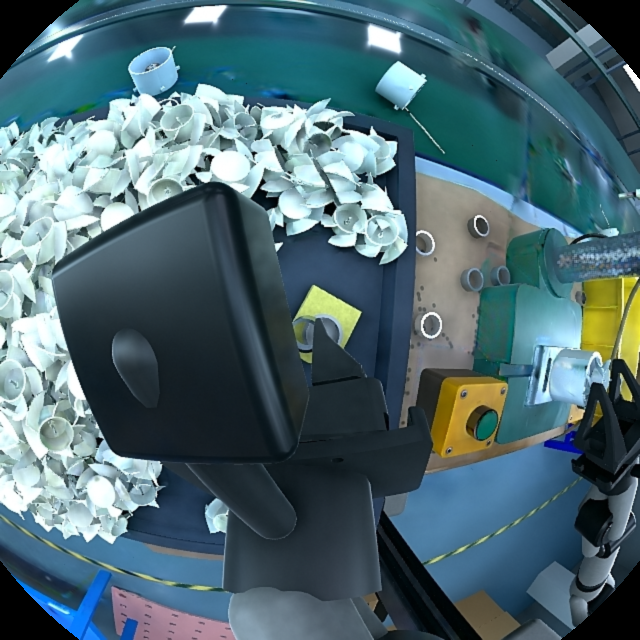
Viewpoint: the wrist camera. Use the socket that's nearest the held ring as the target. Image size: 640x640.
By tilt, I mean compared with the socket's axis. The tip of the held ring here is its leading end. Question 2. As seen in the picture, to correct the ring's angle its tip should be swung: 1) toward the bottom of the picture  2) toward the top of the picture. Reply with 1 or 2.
1
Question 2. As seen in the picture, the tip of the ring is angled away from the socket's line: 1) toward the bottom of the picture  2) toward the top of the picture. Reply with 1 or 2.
2
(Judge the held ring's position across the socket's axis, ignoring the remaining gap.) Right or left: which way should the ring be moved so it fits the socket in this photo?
right
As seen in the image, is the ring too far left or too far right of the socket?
Too far left
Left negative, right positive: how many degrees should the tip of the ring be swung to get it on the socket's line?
-17°
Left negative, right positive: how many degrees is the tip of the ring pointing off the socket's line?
17°
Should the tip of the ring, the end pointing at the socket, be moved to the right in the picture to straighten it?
No
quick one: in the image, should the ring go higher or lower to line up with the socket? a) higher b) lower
b
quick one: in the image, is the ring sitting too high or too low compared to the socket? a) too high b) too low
a
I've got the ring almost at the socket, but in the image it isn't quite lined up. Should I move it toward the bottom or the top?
bottom
